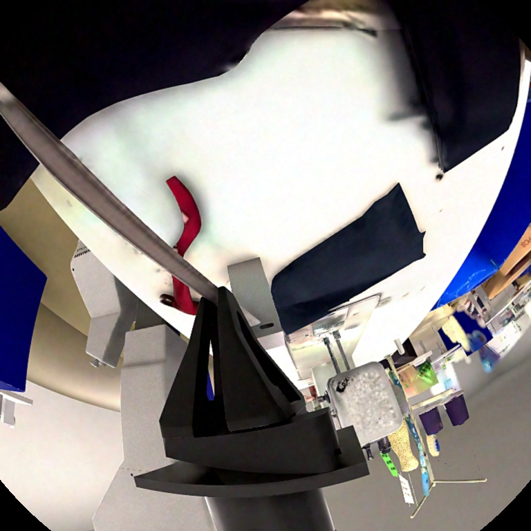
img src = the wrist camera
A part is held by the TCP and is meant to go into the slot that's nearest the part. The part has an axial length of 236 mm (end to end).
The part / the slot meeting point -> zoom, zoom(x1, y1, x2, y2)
zoom(210, 270, 310, 370)
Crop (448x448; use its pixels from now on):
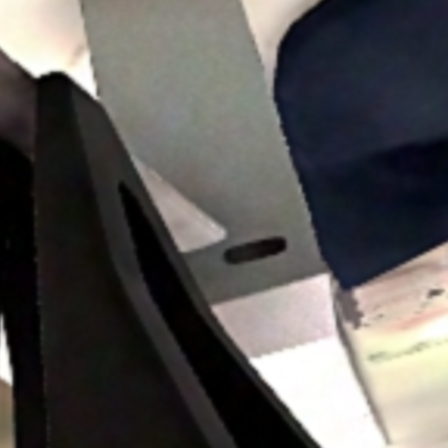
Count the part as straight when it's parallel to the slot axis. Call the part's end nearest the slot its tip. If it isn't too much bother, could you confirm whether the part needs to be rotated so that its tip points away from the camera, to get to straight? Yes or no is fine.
No
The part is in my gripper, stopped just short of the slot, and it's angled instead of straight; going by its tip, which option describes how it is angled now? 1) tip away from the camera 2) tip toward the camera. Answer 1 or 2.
1
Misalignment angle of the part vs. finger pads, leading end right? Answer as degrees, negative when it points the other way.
0.0
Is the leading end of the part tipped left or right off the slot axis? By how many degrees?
12.0 deg right
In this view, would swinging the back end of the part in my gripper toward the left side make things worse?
Yes
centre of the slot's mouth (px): (254, 250)
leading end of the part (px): (201, 242)
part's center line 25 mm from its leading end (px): (154, 209)
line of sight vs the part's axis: 22.8 deg
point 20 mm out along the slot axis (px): (241, 205)
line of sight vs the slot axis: 25.5 deg
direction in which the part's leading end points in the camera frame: [0.28, 0.45, 0.85]
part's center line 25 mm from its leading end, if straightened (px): (177, 180)
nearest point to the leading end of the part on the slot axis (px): (247, 224)
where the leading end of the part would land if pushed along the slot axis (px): (211, 267)
